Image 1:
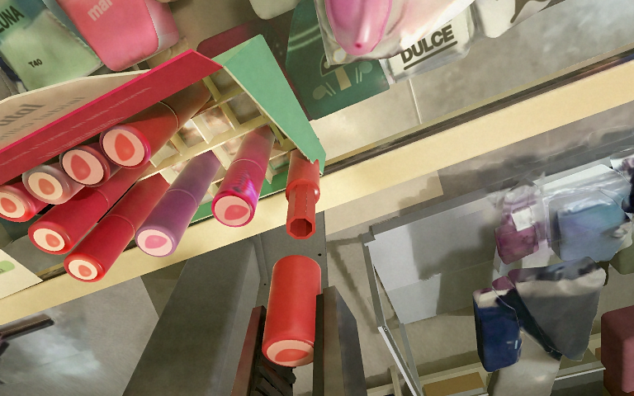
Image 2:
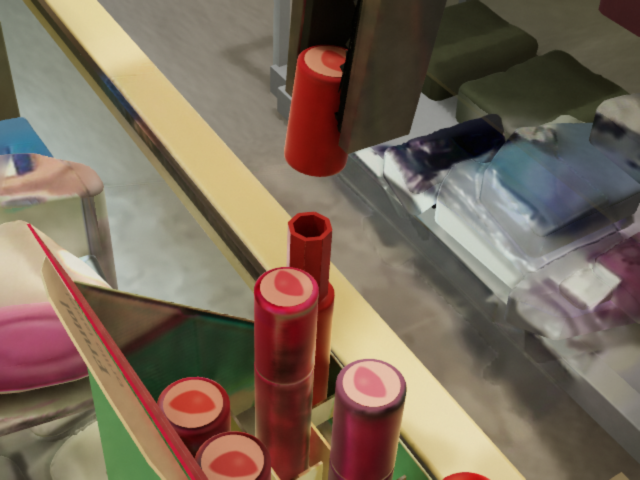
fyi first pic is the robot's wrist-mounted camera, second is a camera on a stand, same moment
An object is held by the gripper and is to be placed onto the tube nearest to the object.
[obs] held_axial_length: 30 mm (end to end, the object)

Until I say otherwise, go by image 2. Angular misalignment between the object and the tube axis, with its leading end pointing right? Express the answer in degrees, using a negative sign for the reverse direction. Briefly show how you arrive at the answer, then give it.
Leading end at (315, 157)
30 mm back along its center line: (332, 61)
If it were straight, that would be at (319, 61)
The difference has a component of 12.4 px right
At about 4.07 px/mm, that's 12.4 / 4.07 = 3.0 mm
Its back end leans asin(3.0 / 30) = 6° that way, so its leading end points left
Final answer: -6
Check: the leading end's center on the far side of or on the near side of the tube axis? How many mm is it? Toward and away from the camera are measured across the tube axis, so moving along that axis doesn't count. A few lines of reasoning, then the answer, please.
Image 2: leading end at (315, 157), tube at (310, 226)
Image 1: leading end at (297, 270), tube at (300, 227)
Let g be the gap along the axis, d the offset away from image 2's camera, and s the offset to the right in image 2
s ≈ 0.5 mm
In image 2 it looks 18.2 mm out along the axis: 0.74 g + 0.67 d = 18.2
In image 1 it looks -0.5 mm across the axis (right is positive): 0.99 d - 0.12 s = -0.5
Solving: g = 25.0 mm, d = -0.4 mm
Final answer: Near side, 0.4 mm
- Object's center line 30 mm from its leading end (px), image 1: (291, 353)
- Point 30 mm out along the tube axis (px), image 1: (297, 280)
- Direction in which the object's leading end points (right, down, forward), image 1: [0.01, -0.60, 0.80]
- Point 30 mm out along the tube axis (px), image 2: (314, 141)
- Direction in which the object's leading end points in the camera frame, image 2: [-0.14, 0.73, 0.67]
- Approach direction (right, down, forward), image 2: [-0.04, 0.73, 0.68]
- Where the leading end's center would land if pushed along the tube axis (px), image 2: (311, 227)
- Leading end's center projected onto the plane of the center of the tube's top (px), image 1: (299, 228)
